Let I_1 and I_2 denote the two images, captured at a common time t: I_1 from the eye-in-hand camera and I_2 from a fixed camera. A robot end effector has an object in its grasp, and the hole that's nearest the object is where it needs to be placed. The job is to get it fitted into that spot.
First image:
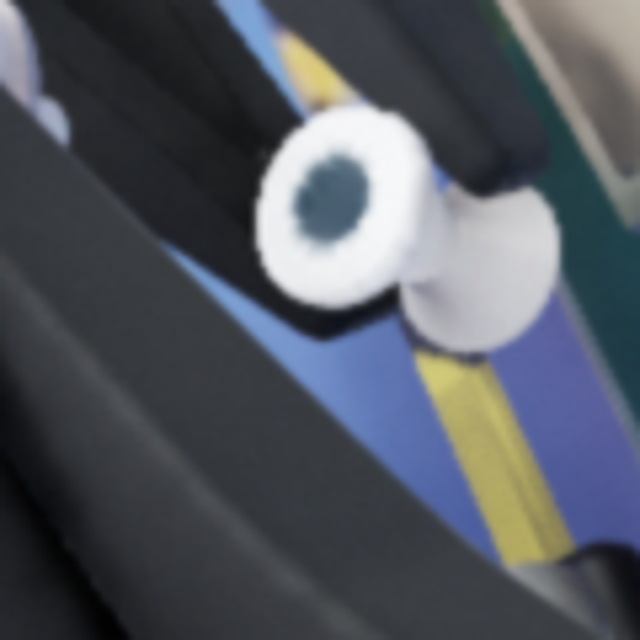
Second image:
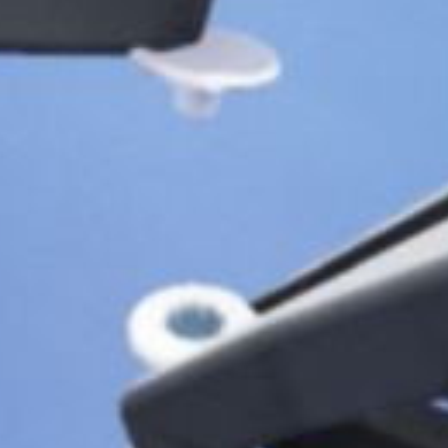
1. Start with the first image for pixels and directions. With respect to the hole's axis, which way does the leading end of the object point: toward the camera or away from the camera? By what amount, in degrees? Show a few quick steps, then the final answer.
If it were straight, the object would be seen about 52° from end-on
It's seen about 61° from end-on
Its rear end leans 61 - 52 = 9° away from the camera, so its leading end points toward the camera
So: toward, 9°
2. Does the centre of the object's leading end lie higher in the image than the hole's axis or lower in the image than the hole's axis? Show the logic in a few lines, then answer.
Leading end at x=50, y=140, hole at x=332, y=199
Gap along the axis ≈ 23.1 mm
Pushed straight in, it lands at x=320, y=238
Its miss has a component of 40.3 px down in the image
Scale that way ≈ 15.7 px/mm
Offset = 40.3 / 15.7 = 2.6 mm
So: lower
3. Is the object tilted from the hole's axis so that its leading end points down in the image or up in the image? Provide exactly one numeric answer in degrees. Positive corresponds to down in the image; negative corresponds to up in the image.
-10
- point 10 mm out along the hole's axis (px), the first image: x=229, y=159
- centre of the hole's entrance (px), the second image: x=194, y=323
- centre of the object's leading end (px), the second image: x=194, y=111
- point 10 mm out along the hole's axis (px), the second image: x=194, y=241
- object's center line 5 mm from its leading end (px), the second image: x=203, y=61
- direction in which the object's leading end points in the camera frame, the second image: [-0.12, 0.87, 0.48]
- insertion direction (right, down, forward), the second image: [0.05, 0.79, 0.61]
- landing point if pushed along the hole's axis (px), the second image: x=195, y=308
